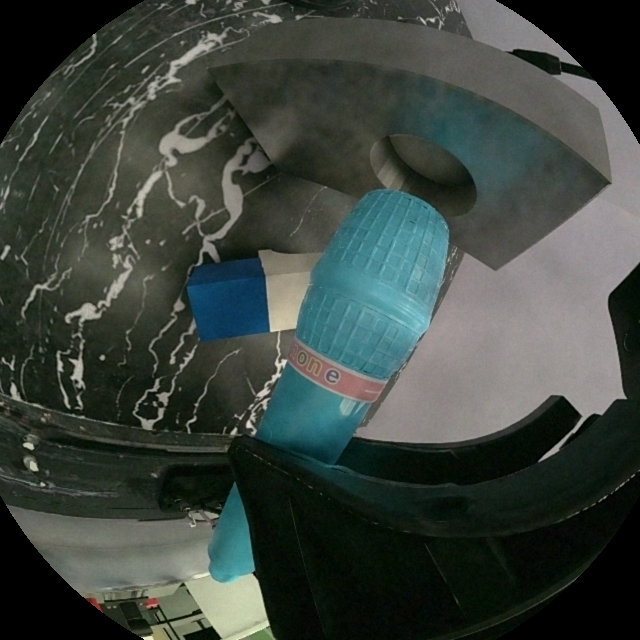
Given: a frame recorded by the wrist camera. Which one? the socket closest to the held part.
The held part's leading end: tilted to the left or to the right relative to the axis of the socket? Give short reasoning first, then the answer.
Leading end at (406, 214)
50 mm back along its center line: (353, 333)
If it were straight, that would be at (342, 327)
The difference has a component of 12.8 px to the right
At about 2.81 px/mm, that's 12.8 / 2.81 = 4.6 mm
Its rear end leans asin(4.6 / 50) = 5° that way, so its leading end points to the left
Final answer: left
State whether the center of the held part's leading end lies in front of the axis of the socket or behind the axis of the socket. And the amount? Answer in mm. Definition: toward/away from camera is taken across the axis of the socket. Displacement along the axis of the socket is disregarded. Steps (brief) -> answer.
Leading end at (406, 214), socket at (421, 179)
Gap along the axis ≈ 12.5 mm
Pushed straight in, it lands at (419, 191)
Its miss has a component of 11.7 px away from the viewer
Scale that way ≈ 1.4 px/mm
Offset = 11.7 / 1.4 = 8.4 mm
Final answer: 8.4 mm behind
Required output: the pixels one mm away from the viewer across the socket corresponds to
1.5
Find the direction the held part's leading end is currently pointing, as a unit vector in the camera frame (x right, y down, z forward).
[0.43, -0.90, -0.04]
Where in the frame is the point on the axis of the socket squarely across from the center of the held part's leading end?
(408, 203)
